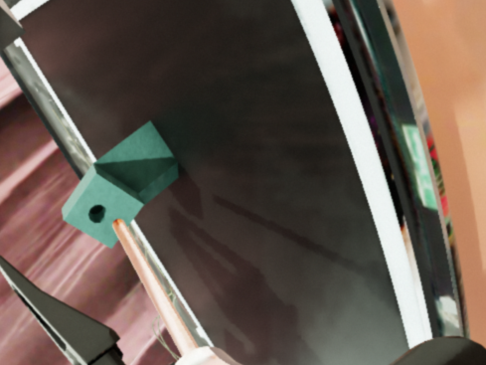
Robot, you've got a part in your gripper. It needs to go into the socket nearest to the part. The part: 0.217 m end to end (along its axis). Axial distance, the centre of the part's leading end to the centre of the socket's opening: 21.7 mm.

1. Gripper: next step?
Swing the part's rear end 6 deg closer to the camera, pivoting on its leading end. Move the part 7.5 mm left. Then slide it straight in.
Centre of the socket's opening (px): [97, 213]
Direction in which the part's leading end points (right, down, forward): [-0.29, -0.47, 0.83]
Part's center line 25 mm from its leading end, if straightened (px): [127, 245]
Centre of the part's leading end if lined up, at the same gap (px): [103, 229]
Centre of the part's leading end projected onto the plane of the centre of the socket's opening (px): [112, 209]
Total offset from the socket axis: 7.5 mm
